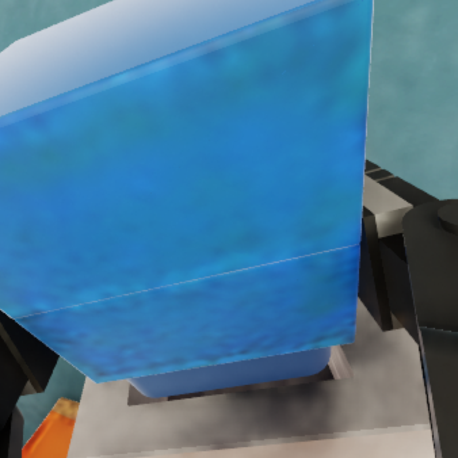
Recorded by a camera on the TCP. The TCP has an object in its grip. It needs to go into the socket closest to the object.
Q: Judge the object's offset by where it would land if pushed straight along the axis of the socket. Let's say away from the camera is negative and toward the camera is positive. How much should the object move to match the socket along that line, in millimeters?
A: -1 mm
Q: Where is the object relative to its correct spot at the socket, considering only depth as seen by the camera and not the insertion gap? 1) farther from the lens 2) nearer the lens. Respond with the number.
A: 2
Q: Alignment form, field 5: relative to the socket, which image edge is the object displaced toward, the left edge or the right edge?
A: Left edge
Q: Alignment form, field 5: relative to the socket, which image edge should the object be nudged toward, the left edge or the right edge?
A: Right edge
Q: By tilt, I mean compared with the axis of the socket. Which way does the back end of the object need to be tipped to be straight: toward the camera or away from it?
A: The back end needs to be tipped away from the camera.
